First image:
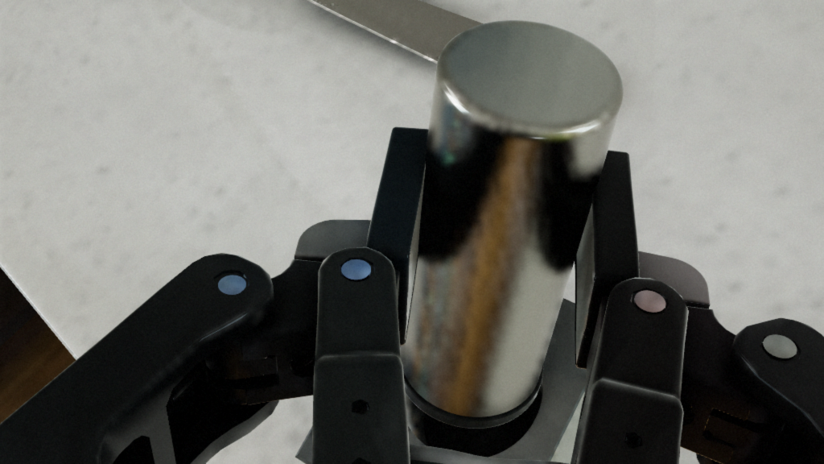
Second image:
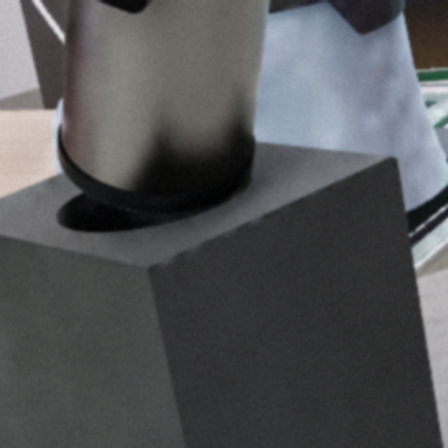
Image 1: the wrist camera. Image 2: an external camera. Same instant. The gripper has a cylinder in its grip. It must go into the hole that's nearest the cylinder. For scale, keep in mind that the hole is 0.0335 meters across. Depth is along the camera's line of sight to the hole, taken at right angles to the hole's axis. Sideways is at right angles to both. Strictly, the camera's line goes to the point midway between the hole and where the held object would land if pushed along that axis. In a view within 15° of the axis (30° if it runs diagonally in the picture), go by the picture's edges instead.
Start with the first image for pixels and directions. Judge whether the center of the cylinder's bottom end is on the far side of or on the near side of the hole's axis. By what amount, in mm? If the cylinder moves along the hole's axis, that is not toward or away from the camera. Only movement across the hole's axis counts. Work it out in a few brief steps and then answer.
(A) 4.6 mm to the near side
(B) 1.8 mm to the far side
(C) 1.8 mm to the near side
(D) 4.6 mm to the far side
The first image: leading end at (468, 367), hole at (469, 385)
The second image: leading end at (155, 154), hole at (152, 196)
Let g be the gap along the axis, d the offset away from the first image's camera, and s the offset to the right in the first image
s ≈ 1.5 mm
In the first image it looks 3.8 mm out along the axis: 0.27 g + 0.96 d - 0.01 s = 3.8
In the second image it looks 6.8 mm out along the axis: 0.96 g - 0.02 d - 0.28 s = 6.8
Solving: g = 7.6 mm, d = 1.8 mm
Final answer: B
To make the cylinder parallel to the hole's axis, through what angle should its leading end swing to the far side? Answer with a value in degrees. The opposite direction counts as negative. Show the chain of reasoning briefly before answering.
Leading end at (468, 367)
50 mm back along its center line: (502, 207)
If it were straight, that would be at (436, 293)
The difference has a component of 62.5 px to the far side
At about 5.06 px/mm, that's 62.5 / 5.06 = 12.4 mm
Its top leans asin(12.4 / 50) = 14° that way, so its leading end points to the near side
Final answer: 14
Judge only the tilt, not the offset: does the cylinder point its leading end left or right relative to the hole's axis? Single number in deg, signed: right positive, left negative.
-21
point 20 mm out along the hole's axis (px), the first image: (458, 362)
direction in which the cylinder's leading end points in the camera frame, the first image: [-0.09, 0.70, 0.71]
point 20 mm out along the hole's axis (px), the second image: (128, 82)
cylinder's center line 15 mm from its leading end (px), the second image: (160, 78)
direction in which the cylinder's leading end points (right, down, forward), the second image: [0.01, 0.74, 0.67]
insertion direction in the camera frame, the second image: [0.23, 0.91, 0.33]
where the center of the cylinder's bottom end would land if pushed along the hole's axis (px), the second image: (164, 196)
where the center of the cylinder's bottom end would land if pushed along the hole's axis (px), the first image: (472, 375)
